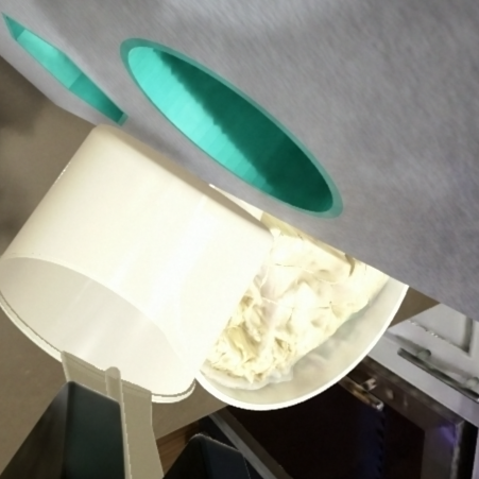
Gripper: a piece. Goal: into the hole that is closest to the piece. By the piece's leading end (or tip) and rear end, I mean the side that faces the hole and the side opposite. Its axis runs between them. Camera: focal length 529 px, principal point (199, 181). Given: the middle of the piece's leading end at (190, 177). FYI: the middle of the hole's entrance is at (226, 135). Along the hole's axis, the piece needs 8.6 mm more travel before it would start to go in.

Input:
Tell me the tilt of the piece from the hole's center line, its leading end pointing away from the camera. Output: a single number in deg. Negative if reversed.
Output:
-11.4

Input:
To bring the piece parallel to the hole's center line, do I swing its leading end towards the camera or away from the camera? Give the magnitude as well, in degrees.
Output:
away, 11.4°

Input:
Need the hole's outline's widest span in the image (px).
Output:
254 px

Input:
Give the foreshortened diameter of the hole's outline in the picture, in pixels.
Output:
65 px

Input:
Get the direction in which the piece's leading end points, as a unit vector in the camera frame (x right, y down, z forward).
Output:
[0.55, -0.84, -0.05]

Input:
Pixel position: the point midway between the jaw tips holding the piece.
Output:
(115, 474)

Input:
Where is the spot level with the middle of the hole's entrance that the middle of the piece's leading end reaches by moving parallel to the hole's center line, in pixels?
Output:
(214, 145)

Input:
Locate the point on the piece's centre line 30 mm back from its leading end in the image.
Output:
(113, 295)

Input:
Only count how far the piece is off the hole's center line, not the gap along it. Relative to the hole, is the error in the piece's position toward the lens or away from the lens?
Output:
Away from the lens

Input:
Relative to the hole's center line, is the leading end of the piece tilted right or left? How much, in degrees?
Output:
left, 4.8°

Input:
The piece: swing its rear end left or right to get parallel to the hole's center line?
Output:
left

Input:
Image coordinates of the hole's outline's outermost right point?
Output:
(323, 212)

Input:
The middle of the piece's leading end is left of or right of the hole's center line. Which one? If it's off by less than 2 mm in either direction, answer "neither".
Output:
neither

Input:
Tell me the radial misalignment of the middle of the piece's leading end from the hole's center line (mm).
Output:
12.5 mm
